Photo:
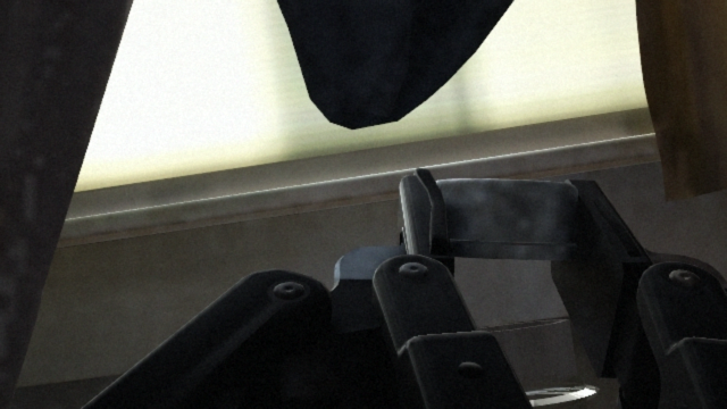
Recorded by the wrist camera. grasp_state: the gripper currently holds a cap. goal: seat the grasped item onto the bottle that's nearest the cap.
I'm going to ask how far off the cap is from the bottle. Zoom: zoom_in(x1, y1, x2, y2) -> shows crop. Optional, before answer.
zoom_in(370, 110, 620, 360)
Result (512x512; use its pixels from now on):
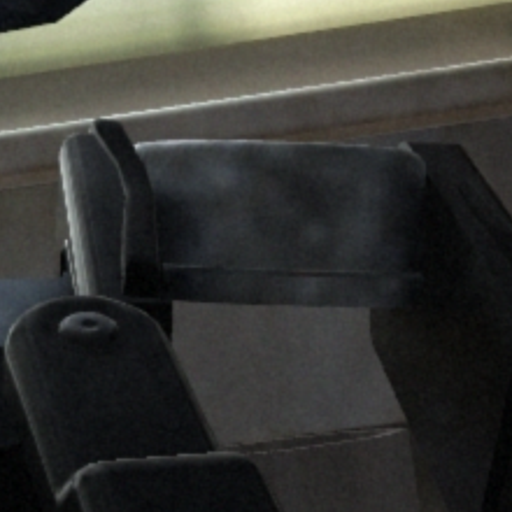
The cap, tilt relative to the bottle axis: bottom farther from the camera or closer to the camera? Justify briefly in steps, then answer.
If it were straight, the cap would be seen about 92° from end-on
It's seen about 88° from end-on
Its tail end leans 92 - 88 = 4° closer to the camera, so its bottom points farther from the camera
Answer: farther
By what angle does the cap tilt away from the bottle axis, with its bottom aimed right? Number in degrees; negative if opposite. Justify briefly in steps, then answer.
Bottom at [266, 299]
10 mm back along its center line: [269, 192]
If it were straight, that would be at [251, 193]
The difference has a component of 18.1 px right
At about 10.79 px/mm, that's 18.1 / 10.79 = 1.7 mm
Its tail end leans asin(1.7 / 10) = 10° that way, so its bottom points left
Answer: -10
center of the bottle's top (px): [282, 443]
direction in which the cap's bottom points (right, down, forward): [-0.03, 1.00, -0.02]
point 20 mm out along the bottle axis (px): [252, 233]
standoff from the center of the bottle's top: 13.5 mm
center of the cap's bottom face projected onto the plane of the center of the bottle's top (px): [287, 444]
